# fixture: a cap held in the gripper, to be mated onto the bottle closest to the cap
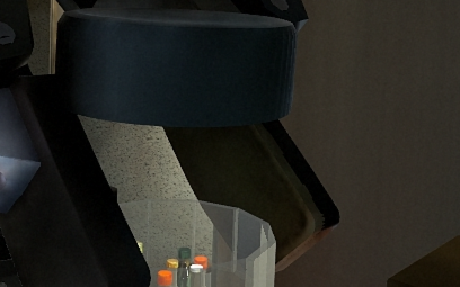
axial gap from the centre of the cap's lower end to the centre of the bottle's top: 21.4 mm
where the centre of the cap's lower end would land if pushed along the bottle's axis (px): (169, 222)
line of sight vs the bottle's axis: 70°
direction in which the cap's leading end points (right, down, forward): [-0.05, 1.00, 0.07]
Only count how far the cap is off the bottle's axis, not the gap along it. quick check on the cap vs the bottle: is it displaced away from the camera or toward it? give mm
away from the camera, 3.7 mm
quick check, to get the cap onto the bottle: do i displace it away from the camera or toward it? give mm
toward the camera, 3.7 mm
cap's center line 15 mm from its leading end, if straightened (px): (176, 17)
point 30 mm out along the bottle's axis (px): (178, 56)
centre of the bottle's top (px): (172, 230)
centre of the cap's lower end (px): (173, 103)
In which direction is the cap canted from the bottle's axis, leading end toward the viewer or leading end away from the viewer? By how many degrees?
0°
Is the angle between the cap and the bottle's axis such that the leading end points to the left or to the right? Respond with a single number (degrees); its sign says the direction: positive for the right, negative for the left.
-1
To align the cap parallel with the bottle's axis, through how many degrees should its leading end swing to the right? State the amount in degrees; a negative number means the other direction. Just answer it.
1
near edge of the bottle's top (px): (170, 272)
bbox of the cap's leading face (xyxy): [53, 83, 291, 129]
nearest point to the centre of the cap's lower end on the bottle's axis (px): (176, 107)
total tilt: 1°
